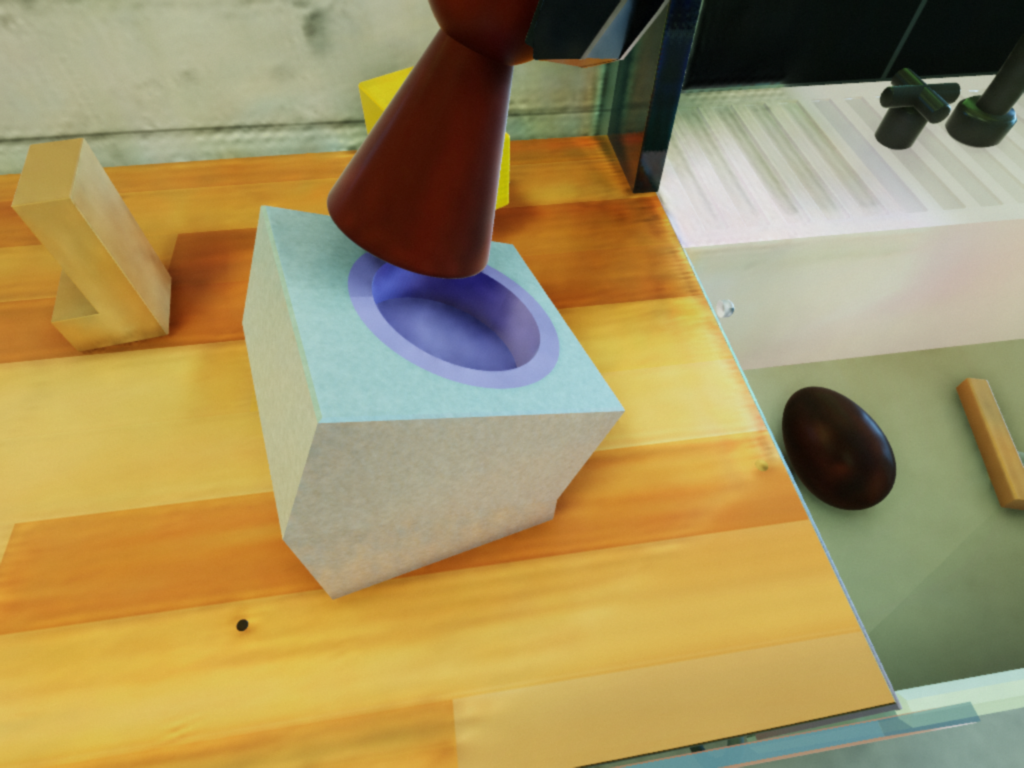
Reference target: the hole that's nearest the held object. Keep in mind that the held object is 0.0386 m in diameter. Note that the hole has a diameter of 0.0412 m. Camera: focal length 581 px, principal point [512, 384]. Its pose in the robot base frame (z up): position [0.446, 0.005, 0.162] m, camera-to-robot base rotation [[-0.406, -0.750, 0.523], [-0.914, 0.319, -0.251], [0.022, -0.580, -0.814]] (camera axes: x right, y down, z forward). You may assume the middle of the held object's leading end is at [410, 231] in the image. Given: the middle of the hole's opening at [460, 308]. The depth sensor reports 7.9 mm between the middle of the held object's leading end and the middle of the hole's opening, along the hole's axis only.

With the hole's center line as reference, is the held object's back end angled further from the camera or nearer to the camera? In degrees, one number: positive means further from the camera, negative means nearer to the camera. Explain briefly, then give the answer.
If it were straight, the held object would be seen about 63° from end-on
It's seen about 65° from end-on
Its back end leans 65 - 63 = 2° further from the camera, so its leading end points nearer to the camera
Answer: 2
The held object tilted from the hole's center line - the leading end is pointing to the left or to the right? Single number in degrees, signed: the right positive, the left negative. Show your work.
Leading end at [410, 231]
30 mm back along its center line: [456, 104]
If it were straight, that would be at [453, 105]
The difference has a component of 2.3 px to the right
At about 5.09 px/mm, that's 2.3 / 5.09 = 0.5 mm
Its back end leans asin(0.5 / 30) = 1° that way, so its leading end points to the left
Answer: -1
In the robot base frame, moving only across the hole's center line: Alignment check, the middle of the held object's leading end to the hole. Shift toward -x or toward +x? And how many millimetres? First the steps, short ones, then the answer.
Move to the right ≈ 17.1 mm, along [-0.54, -0.77, -0.34]
Move further from the camera ≈ -10.4 mm, along [0.84, -0.47, -0.27]
x: 17.1 × -0.54 + -10.4 × 0.84 = -18.0 mm
Answer: -x, 18.0 mm
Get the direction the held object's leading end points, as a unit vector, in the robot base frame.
[-0.08, 0.47, -0.88]
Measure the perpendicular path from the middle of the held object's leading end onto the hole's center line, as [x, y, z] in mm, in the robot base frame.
[-17.9, -8.3, -3.0]
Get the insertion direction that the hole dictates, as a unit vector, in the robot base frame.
[-0.05, 0.44, -0.90]
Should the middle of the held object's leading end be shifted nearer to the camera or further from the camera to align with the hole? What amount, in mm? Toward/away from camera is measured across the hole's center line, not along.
Nearer, 10.4 mm
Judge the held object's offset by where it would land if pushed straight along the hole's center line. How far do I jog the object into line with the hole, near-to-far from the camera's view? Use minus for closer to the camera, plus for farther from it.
-10.4 mm
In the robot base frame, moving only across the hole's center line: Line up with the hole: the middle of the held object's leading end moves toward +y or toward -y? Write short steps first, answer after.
Move to the right ≈ 17.1 mm, along [-0.54, -0.77, -0.34]
Move further from the camera ≈ -10.4 mm, along [0.84, -0.47, -0.27]
y: 17.1 × -0.77 + -10.4 × -0.47 = -8.3 mm
Answer: -y
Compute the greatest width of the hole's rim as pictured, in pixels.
180 px
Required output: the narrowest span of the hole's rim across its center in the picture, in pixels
96 px
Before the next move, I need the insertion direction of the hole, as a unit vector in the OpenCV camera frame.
[-0.40, 0.70, 0.60]
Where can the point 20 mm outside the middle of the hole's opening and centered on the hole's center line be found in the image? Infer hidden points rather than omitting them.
[492, 235]
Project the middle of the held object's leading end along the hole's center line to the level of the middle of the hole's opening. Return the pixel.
[400, 259]
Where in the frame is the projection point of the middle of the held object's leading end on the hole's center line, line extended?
[472, 281]
